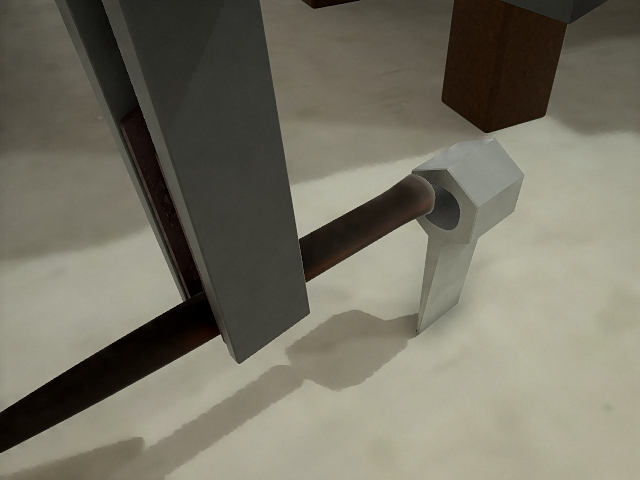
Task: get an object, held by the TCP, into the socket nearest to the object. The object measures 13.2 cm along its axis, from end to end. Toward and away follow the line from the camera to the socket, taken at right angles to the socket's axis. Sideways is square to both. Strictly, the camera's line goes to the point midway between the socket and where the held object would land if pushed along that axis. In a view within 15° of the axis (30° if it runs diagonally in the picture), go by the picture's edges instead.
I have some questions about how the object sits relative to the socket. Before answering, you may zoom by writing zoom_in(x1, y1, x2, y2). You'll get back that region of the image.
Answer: zoom_in(290, 90, 520, 320)
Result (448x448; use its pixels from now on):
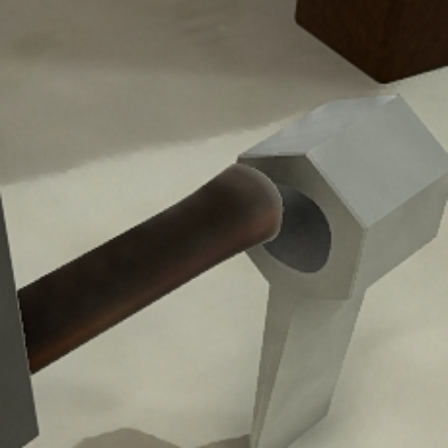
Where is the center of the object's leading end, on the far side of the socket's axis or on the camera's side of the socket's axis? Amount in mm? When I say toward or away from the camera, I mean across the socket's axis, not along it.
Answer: camera's side, 3.4 mm
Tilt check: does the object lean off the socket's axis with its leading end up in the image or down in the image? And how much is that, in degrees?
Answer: down, 2°
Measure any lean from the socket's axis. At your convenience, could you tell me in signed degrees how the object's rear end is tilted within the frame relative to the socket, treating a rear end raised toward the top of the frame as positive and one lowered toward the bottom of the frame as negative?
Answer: +2°
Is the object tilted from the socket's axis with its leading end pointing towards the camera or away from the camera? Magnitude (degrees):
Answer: towards, 3°
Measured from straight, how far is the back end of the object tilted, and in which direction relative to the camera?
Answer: 3°, away from the camera
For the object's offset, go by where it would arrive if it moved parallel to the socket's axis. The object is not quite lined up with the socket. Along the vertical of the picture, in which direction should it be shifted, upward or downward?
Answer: Downward
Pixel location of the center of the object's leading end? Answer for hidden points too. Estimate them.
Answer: (257, 198)
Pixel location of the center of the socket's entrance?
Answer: (291, 228)
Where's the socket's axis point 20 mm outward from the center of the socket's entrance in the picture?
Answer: (200, 289)
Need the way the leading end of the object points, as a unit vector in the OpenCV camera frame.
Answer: [0.76, -0.43, 0.48]
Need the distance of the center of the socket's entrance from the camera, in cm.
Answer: 18.8 cm
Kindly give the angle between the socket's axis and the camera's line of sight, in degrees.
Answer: 47°
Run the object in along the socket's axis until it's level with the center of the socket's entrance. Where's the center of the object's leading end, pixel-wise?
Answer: (281, 183)
